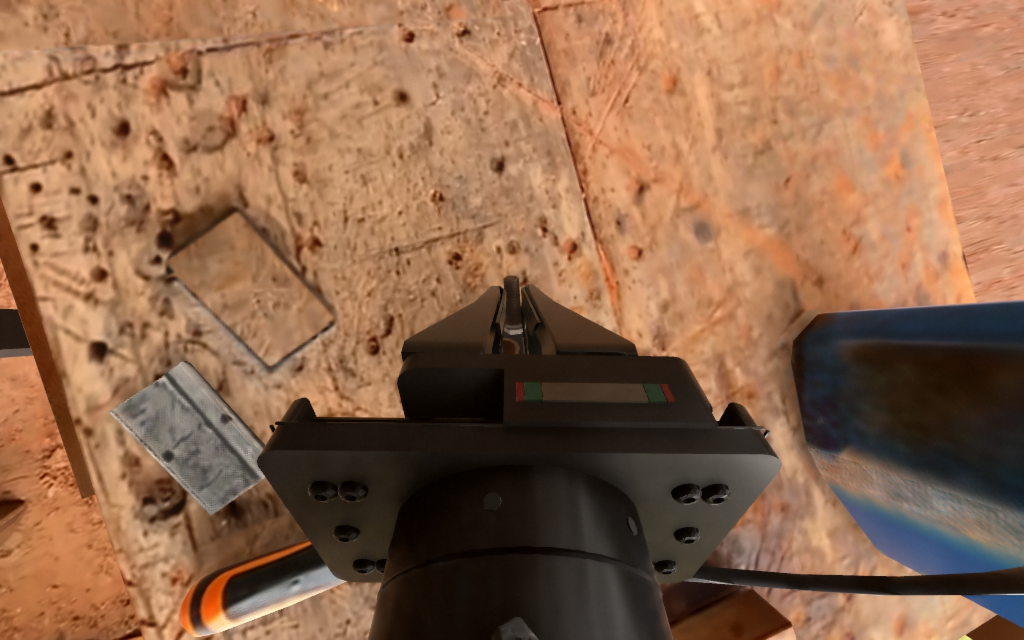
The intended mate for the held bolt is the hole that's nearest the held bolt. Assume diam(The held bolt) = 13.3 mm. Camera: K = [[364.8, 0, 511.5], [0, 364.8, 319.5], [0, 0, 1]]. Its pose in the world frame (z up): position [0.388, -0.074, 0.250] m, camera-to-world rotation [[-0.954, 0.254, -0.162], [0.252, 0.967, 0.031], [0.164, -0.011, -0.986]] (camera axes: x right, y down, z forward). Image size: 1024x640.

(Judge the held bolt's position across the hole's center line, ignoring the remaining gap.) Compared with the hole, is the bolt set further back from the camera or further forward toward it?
Further back

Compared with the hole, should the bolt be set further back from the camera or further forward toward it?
Further forward

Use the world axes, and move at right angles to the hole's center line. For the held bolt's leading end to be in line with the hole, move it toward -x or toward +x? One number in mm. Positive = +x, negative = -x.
9

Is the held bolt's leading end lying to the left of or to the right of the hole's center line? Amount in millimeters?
9 mm right

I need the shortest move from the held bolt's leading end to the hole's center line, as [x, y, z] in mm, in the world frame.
[9.4, 0.6, 1.0]

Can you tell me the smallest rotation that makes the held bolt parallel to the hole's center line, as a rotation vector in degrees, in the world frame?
[-6, 3, 5]

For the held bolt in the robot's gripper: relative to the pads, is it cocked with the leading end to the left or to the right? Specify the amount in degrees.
5 degrees right

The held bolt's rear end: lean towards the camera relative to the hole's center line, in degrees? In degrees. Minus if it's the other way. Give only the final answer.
-7

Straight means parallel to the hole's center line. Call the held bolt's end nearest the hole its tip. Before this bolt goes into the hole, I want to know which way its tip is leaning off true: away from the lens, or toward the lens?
Toward the lens

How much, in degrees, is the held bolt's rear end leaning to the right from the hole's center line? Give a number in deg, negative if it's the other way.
4

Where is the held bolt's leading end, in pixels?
[514, 330]

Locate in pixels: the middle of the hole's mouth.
[498, 350]

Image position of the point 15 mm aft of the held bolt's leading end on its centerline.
[512, 301]

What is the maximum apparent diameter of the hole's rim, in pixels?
34

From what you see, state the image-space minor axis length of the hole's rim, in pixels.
21

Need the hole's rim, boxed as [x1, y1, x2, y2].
[481, 339, 515, 361]

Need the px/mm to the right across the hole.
2.1

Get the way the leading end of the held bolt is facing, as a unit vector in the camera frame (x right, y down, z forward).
[0.07, 0.89, 0.44]

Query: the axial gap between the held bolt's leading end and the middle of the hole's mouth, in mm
8

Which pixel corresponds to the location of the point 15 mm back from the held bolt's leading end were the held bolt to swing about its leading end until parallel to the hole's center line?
[510, 303]

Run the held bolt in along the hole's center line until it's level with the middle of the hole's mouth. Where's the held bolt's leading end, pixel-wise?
[516, 343]
